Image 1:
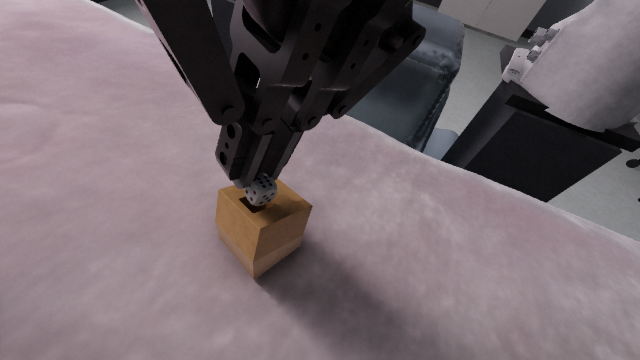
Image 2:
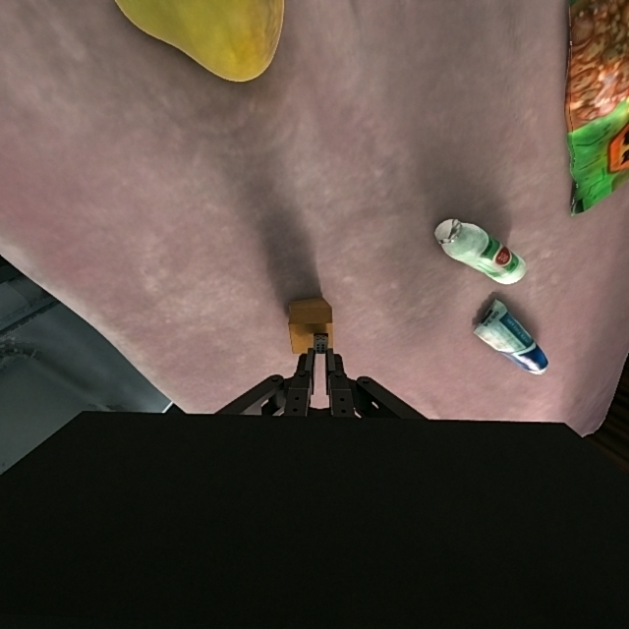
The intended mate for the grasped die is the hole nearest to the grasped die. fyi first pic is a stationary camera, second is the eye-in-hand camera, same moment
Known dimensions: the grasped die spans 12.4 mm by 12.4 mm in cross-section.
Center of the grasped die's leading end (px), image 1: (257, 197)
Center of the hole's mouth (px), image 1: (256, 202)
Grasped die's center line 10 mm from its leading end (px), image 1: (263, 184)
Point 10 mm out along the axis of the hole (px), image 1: (259, 187)
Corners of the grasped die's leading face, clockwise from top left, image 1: (241, 191), (260, 186), (272, 202), (253, 208)
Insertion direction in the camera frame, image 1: [-0.27, 0.83, 0.49]
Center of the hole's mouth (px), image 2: (320, 338)
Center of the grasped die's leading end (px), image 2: (320, 341)
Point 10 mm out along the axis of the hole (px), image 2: (320, 346)
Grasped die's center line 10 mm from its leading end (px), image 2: (320, 346)
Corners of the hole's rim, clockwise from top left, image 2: (312, 333), (328, 332), (328, 344), (313, 344)
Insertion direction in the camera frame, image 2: [0.03, -0.58, 0.81]
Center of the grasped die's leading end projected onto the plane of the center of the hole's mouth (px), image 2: (320, 338)
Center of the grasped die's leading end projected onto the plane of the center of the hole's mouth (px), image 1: (256, 202)

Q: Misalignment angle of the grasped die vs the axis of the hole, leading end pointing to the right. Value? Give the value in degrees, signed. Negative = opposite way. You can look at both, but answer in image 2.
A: 1

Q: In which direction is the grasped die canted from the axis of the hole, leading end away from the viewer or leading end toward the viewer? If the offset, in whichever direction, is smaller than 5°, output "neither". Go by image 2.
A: Away

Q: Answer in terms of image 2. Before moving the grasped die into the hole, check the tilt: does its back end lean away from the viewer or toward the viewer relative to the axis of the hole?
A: Toward

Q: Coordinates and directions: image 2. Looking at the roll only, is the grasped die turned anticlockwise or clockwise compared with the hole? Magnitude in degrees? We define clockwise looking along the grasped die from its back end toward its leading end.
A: Clockwise, 3°

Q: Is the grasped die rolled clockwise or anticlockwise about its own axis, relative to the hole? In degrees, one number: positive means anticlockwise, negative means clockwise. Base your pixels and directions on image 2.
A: -3

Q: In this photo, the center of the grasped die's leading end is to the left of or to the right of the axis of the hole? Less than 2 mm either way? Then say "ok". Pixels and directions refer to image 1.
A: ok

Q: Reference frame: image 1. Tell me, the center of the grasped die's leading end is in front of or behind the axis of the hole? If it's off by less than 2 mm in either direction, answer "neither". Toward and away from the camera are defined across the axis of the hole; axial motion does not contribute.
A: neither
